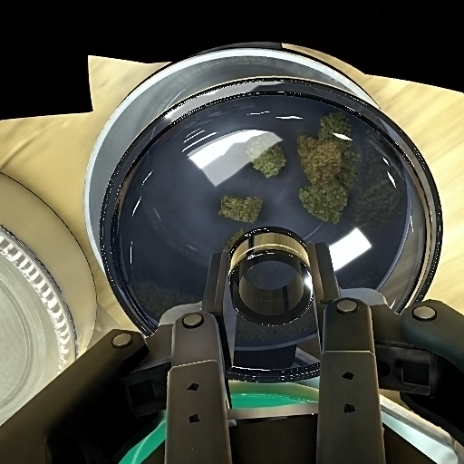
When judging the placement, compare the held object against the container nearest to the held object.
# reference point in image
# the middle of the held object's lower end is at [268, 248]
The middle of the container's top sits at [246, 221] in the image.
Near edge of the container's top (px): [238, 48]
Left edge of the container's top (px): [84, 227]
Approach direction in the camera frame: [0.03, -0.44, 0.90]
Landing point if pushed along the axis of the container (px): [267, 237]
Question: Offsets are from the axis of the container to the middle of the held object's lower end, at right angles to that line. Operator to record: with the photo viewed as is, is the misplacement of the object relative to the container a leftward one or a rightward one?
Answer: Rightward
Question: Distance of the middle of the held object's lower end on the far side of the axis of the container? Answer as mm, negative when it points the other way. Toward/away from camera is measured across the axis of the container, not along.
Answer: 7.3
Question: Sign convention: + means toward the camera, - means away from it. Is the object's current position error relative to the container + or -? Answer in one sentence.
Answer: The error is -.
